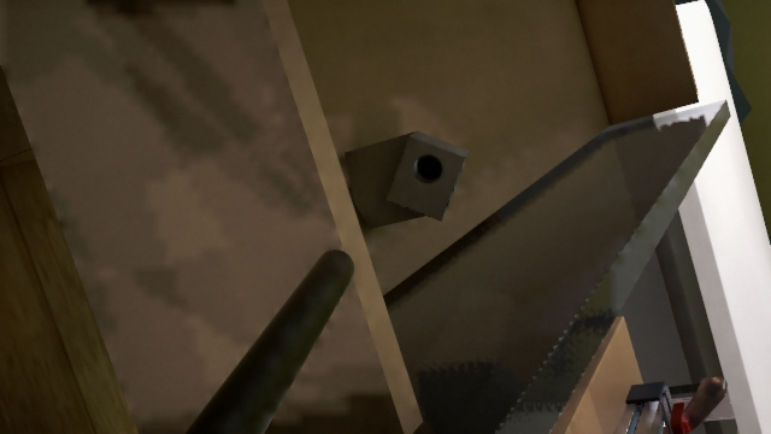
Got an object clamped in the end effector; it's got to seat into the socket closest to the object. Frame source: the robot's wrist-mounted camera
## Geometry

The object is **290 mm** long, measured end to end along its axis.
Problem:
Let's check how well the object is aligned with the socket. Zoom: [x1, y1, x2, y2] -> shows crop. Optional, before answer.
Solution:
[290, 110, 490, 310]
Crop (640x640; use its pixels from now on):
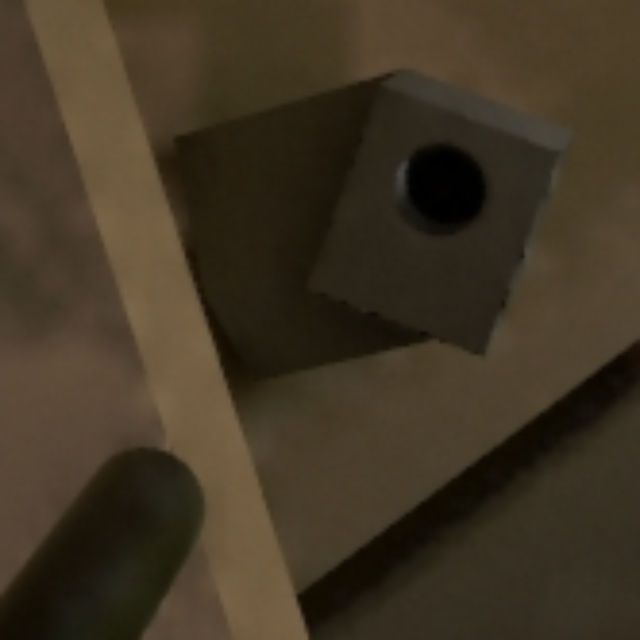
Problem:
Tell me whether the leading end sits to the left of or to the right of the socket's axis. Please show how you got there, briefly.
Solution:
Leading end at (145, 506), socket at (439, 190)
Gap along the axis ≈ 178.3 mm
Pushed straight in, it lands at (427, 207)
Its miss has a component of 12.3 px left
Scale that way ≈ 6.72 px/mm
Offset = 12.3 / 6.72 = 1.8 mm
Answer: Left
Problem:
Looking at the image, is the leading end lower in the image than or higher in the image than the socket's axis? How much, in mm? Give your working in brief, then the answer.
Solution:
Leading end at (145, 506), socket at (439, 190)
Gap along the axis ≈ 178.3 mm
Pushed straight in, it lands at (427, 207)
Its miss has a component of 17.3 px toward the bottom of the picture
Scale that way ≈ 6.72 px/mm
Offset = 17.3 / 6.72 = 2.6 mm
Answer: Lower, 2.6 mm
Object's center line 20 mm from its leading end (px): (95, 580)
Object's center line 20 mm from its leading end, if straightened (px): (81, 575)
